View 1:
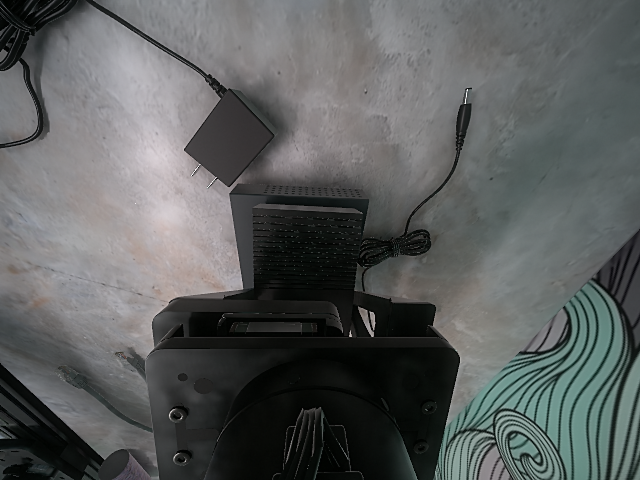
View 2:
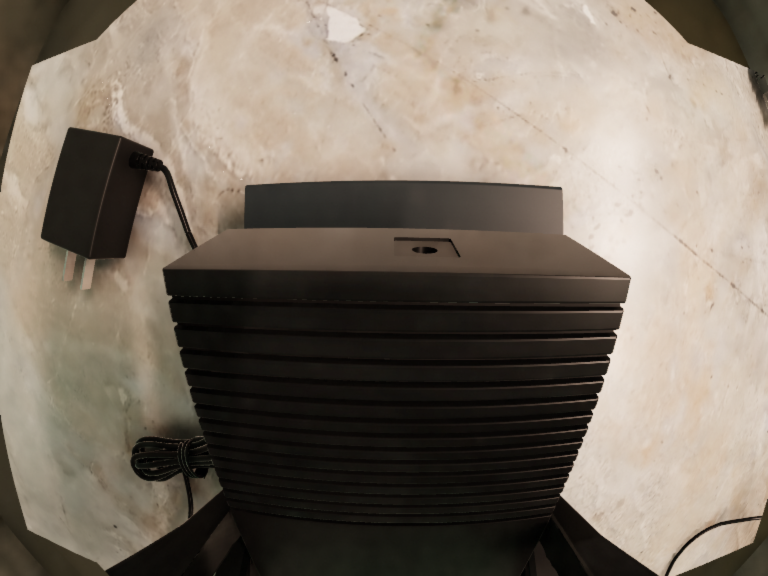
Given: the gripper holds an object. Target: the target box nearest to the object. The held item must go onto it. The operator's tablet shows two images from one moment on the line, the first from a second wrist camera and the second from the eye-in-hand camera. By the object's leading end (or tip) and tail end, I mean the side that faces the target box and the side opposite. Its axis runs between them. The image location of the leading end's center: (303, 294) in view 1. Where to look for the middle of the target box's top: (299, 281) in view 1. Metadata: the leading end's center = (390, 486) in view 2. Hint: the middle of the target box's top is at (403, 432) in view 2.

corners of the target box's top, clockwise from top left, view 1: (228, 193), (370, 199), (343, 336), (250, 336)
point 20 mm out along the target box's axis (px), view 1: (298, 297)
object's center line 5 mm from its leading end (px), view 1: (303, 297)
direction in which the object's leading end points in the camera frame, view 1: [-0.08, -0.26, 0.96]
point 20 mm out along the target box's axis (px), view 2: (406, 463)
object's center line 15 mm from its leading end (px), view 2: (390, 529)
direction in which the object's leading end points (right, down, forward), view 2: [0.03, -0.36, 0.93]
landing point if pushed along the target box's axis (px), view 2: (391, 449)
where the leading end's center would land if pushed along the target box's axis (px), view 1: (303, 275)
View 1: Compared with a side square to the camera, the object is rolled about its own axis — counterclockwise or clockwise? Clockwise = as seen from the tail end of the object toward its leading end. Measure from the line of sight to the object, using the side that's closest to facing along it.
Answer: clockwise
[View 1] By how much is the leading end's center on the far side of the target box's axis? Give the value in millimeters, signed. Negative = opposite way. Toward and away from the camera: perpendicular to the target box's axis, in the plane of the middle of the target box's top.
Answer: -6.0
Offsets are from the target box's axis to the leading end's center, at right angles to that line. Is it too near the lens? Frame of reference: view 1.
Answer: Yes
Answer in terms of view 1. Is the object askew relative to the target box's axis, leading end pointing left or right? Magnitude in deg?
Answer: left, 0.6°
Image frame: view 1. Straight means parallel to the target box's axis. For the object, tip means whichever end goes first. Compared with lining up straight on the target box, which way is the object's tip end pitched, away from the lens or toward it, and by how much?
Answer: Away from the lens, 16.4°
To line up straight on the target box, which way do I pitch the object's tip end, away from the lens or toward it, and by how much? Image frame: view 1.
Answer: Toward the lens, 16.4°
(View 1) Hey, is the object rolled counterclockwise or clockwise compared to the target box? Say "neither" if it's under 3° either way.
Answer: neither
